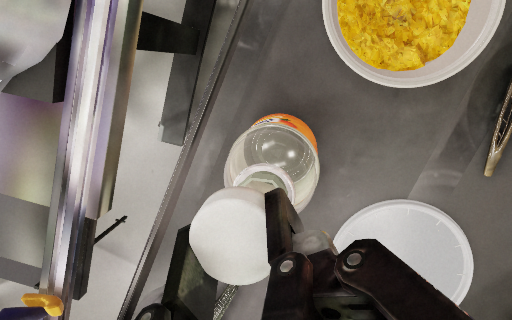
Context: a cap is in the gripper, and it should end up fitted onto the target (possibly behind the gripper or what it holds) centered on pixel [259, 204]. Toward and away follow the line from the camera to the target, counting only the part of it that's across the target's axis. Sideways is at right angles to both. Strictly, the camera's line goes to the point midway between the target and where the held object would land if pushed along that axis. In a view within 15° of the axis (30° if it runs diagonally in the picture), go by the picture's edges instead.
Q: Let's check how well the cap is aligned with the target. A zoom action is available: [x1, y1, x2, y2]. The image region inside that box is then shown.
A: [160, 130, 350, 320]
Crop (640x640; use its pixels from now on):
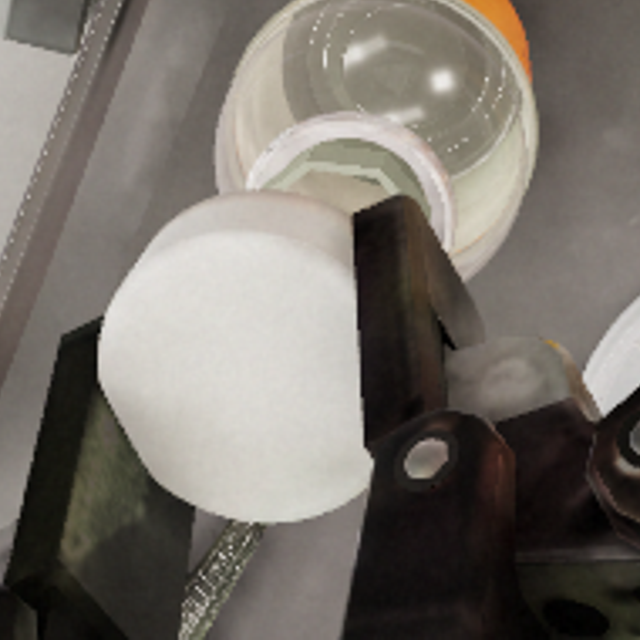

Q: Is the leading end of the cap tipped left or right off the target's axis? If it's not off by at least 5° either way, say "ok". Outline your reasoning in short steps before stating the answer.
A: Leading end at (273, 329)
10 mm back along its center line: (255, 367)
If it were straight, that would be at (258, 364)
The difference has a component of 2.0 px left
At about 9.23 px/mm, that's 2.0 / 9.23 = 0.2 mm
Its back end leans asin(0.2 / 10) = 1° that way, so its leading end points right
=> ok

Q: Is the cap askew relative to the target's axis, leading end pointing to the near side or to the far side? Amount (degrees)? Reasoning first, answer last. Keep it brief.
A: Leading end at (273, 329)
10 mm back along its center line: (255, 367)
If it were straight, that would be at (258, 364)
The difference has a component of 4.5 px to the far side
At about 8.48 px/mm, that's 4.5 / 8.48 = 0.5 mm
Its back end leans asin(0.5 / 10) = 3° that way, so its leading end points to the near side
=> near side, 3°

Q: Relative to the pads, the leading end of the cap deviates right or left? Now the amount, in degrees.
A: right, 1°

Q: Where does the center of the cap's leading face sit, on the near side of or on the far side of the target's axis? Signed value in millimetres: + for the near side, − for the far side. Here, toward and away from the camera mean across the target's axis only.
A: 7.0
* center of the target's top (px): (335, 250)
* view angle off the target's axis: 20°
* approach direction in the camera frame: [0.13, -0.22, 0.97]
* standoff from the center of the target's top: 51.6 mm
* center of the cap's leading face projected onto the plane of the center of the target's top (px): (328, 200)
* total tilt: 3°
